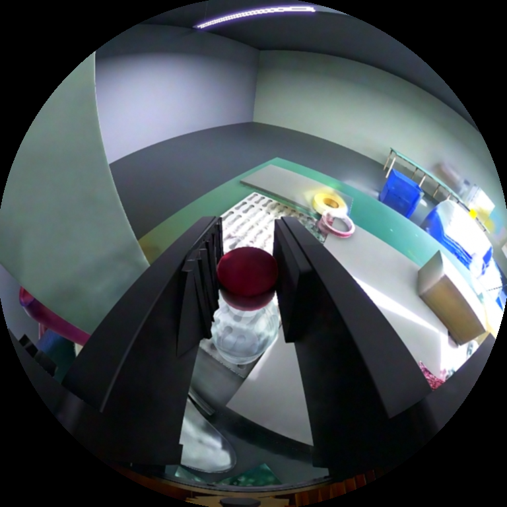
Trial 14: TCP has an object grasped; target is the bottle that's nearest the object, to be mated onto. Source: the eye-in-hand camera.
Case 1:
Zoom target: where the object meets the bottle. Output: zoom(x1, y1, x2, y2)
zoom(180, 250, 310, 380)
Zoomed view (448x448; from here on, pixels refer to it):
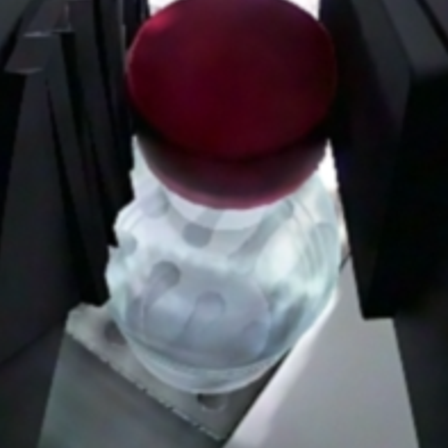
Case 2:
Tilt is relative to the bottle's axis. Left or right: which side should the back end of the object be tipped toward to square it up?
Right
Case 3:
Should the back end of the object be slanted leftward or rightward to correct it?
It should be slanted rightward.
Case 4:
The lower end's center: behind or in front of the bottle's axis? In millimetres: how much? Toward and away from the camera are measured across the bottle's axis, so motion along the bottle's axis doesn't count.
in front, 5.5 mm
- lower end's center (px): [232, 125]
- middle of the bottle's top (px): [224, 170]
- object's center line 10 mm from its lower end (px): [232, 81]
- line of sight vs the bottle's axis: 25°
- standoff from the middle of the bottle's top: 25.8 mm
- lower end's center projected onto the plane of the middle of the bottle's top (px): [223, 200]
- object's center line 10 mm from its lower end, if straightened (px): [237, 83]
